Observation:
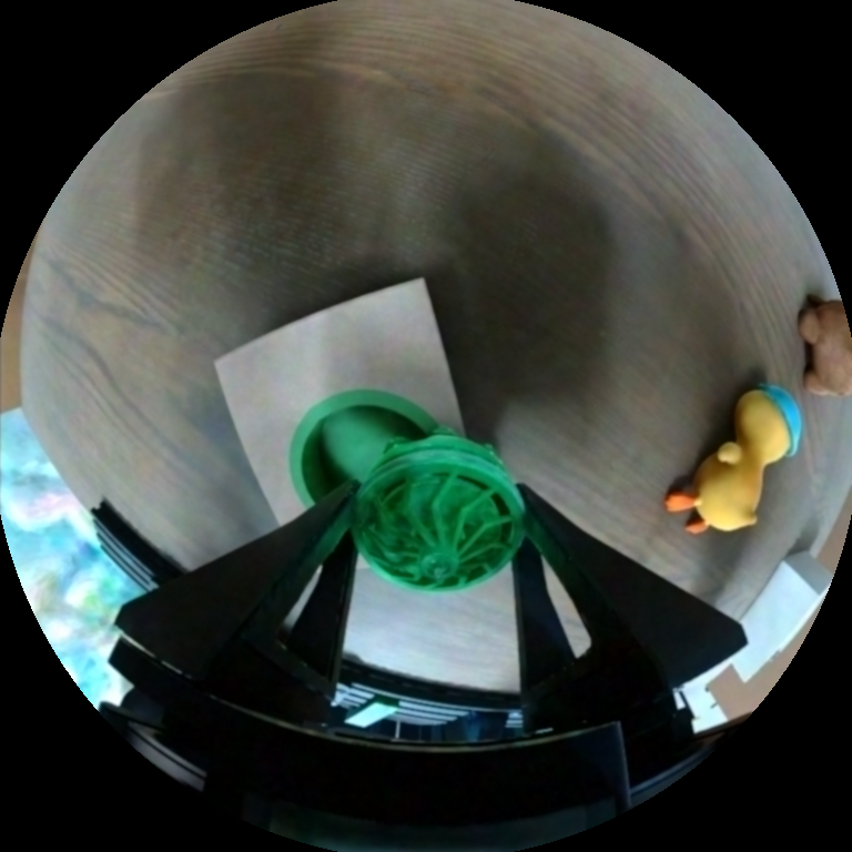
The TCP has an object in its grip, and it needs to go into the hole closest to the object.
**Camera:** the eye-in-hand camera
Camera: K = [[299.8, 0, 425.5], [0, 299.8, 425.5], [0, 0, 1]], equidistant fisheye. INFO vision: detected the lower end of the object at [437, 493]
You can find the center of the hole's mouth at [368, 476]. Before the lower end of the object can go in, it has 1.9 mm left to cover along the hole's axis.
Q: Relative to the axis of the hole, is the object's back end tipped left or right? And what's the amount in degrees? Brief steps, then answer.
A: Leading end at [437, 493]
30 mm back along its center line: [437, 553]
If it were straight, that would be at [437, 549]
The difference has a component of 1.2 px right
At about 3.78 px/mm, that's 1.2 / 3.78 = 0.3 mm
Its back end leans asin(0.3 / 30) = 1° that way, so its leading end points left
Answer: right, 1 deg

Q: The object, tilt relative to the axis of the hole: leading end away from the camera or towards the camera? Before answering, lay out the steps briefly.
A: If it were straight, the object would be seen about 29° from end-on
It's seen about 32° from end-on
Its back end leans 32 - 29 = 3° away from the camera, so its leading end points towards the camera
Answer: towards

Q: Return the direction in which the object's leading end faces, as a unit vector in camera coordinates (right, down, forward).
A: [0.03, -0.33, 0.94]

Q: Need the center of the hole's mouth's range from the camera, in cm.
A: 10.7 cm

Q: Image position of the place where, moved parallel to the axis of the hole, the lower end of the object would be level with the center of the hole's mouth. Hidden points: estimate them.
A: [437, 490]
